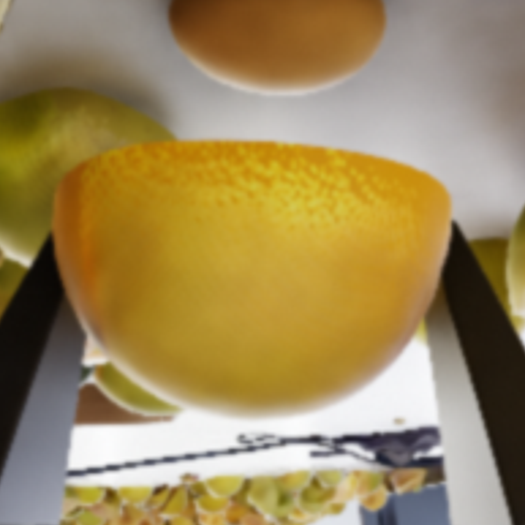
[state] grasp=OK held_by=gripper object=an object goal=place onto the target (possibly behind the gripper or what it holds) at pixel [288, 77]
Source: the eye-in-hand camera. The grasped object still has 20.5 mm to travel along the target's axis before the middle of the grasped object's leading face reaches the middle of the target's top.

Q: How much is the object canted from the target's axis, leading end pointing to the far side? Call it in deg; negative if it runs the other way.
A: 0
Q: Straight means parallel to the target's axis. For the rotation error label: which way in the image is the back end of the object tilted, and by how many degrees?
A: Left, 7°
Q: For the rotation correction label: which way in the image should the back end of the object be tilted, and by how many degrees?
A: Right, 7°
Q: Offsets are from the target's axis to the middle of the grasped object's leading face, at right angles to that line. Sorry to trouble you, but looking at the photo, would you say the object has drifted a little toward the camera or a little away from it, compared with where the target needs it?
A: away
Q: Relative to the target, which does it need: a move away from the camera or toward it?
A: toward
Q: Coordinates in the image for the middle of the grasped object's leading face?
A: [255, 217]
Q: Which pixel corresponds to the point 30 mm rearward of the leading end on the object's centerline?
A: [249, 399]
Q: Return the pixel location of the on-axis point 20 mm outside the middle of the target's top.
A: [304, 185]
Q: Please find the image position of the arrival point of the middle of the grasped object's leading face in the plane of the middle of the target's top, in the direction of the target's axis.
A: [243, 110]
